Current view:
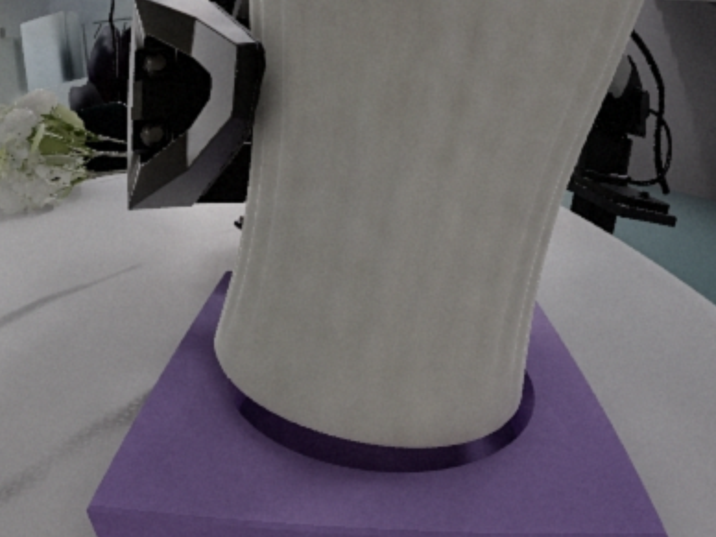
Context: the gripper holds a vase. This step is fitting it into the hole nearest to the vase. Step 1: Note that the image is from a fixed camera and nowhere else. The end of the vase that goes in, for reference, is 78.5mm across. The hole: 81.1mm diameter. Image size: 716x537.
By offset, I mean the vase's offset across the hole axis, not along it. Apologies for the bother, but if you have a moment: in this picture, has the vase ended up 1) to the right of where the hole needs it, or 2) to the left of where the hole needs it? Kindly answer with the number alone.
2
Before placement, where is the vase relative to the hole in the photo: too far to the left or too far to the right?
It's too far to the left.
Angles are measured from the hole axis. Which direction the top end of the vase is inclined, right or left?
It is inclined to the right.
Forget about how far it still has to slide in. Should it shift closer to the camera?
No
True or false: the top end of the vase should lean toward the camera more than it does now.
True
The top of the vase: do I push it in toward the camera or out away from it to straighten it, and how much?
In toward the camera, 3 degrees
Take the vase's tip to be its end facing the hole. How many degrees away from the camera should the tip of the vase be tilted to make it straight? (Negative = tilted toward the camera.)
3°
